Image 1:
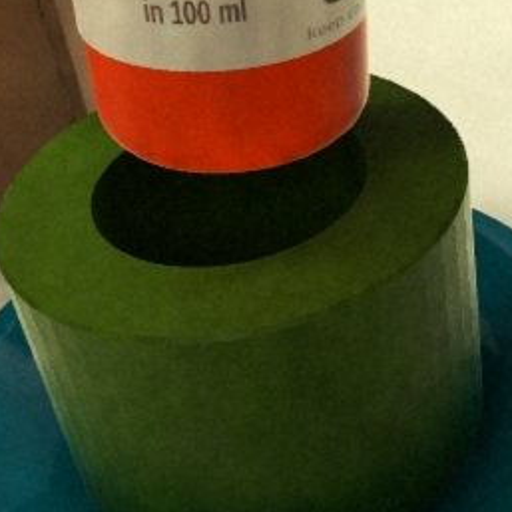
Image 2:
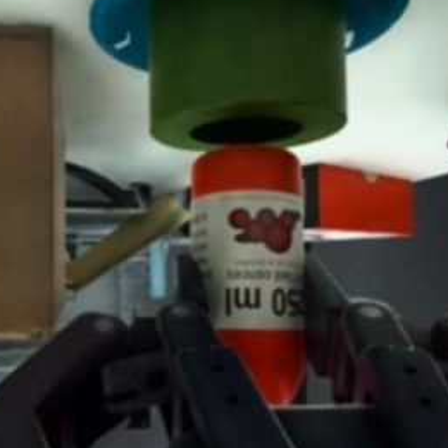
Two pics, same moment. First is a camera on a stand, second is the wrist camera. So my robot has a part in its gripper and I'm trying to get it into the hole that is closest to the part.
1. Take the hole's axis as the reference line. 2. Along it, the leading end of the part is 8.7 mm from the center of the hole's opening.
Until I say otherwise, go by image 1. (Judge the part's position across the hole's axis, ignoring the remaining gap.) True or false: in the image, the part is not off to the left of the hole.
True
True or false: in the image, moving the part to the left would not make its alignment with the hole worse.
True
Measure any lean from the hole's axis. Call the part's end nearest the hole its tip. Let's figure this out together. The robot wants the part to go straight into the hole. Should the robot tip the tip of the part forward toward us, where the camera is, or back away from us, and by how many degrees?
Back away from us, 2 degrees.
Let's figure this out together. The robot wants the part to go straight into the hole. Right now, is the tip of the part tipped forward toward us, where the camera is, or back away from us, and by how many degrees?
Forward toward us, 2 degrees.
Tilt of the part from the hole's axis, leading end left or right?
left
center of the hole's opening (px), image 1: (229, 179)
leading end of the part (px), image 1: (234, 115)
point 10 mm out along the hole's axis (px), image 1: (214, 112)
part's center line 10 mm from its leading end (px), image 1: (227, 41)
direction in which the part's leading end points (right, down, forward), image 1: [0.04, 0.81, 0.58]
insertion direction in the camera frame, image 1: [0.12, 0.78, 0.62]
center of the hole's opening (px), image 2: (245, 132)
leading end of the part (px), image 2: (245, 157)
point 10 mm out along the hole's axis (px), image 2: (245, 163)
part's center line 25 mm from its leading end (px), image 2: (245, 236)
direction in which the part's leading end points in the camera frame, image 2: [0.02, -0.99, 0.13]
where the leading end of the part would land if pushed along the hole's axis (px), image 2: (244, 130)
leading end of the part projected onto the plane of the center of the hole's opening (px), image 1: (246, 172)
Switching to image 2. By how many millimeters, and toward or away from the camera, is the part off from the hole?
2 mm toward the camera.
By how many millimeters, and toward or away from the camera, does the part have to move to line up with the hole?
2 mm away from the camera.
